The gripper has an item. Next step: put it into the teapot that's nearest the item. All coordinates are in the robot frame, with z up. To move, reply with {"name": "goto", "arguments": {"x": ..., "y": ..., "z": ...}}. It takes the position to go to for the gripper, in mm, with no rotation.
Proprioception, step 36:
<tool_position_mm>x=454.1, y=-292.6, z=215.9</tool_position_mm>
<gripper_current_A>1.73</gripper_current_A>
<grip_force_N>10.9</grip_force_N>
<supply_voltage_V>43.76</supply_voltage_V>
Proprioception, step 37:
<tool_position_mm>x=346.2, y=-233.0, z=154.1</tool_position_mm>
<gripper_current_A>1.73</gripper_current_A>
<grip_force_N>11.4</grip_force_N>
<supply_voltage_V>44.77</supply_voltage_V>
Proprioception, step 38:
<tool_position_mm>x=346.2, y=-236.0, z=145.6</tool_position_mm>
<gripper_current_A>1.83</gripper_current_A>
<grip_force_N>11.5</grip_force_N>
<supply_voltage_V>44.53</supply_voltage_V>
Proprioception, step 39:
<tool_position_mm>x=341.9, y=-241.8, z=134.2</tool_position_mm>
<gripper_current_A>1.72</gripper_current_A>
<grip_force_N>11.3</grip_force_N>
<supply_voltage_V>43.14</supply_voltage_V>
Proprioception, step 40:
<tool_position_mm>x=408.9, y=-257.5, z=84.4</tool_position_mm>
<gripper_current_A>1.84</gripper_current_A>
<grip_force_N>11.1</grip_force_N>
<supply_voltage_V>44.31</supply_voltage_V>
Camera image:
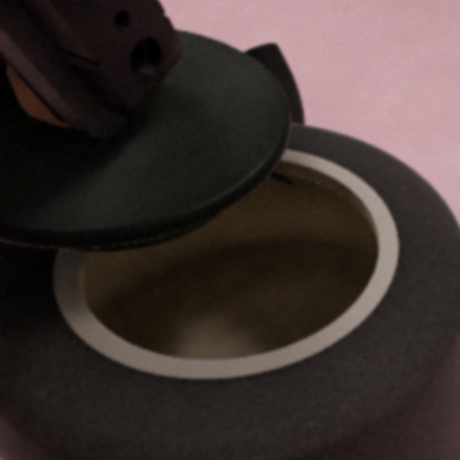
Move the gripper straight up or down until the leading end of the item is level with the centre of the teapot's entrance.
{"name": "goto", "arguments": {"x": 408.9, "y": -257.5, "z": 82.0}}
